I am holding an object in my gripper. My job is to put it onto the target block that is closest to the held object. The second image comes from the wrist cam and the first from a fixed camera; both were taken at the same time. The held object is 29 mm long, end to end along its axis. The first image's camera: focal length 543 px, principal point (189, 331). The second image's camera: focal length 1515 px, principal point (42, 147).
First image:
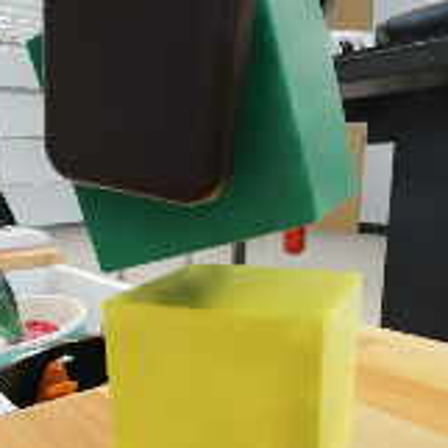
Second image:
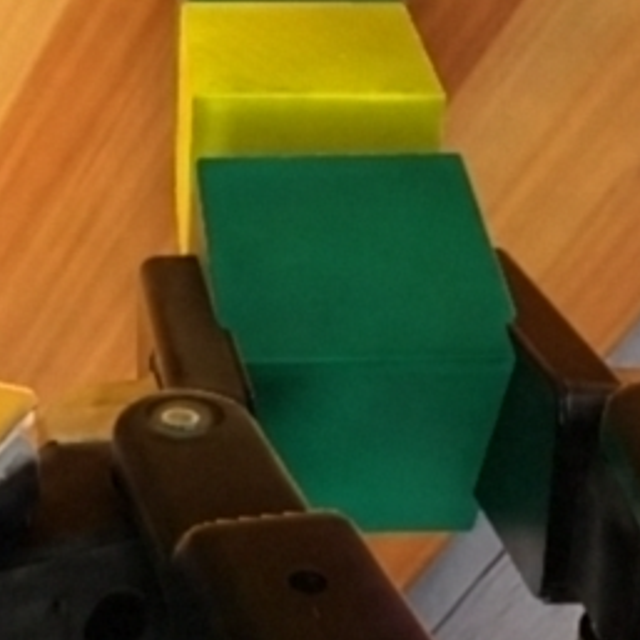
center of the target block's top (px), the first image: (242, 284)
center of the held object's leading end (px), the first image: (239, 230)
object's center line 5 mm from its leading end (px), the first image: (230, 195)
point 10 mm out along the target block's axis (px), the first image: (242, 213)
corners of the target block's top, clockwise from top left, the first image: (98, 299), (191, 261), (363, 270), (325, 320)
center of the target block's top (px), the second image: (311, 208)
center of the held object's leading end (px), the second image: (313, 245)
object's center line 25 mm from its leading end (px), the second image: (350, 421)
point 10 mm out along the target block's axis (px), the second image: (321, 251)
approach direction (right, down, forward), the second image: [0.04, -0.46, 0.89]
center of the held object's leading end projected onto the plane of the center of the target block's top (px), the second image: (306, 212)
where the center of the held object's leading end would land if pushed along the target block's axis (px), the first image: (239, 283)
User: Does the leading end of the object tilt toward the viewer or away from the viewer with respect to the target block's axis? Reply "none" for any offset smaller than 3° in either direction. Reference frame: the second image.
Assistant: toward
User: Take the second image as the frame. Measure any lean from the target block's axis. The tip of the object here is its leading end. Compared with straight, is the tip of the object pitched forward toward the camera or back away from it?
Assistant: The tip is pitched forward toward the camera.
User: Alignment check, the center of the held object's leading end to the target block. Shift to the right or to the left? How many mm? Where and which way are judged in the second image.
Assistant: right, 0.7 mm
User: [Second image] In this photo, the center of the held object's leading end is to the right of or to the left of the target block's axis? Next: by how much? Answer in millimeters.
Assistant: left, 0.7 mm
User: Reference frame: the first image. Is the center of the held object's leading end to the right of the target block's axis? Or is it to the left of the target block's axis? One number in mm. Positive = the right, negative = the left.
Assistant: -0.4
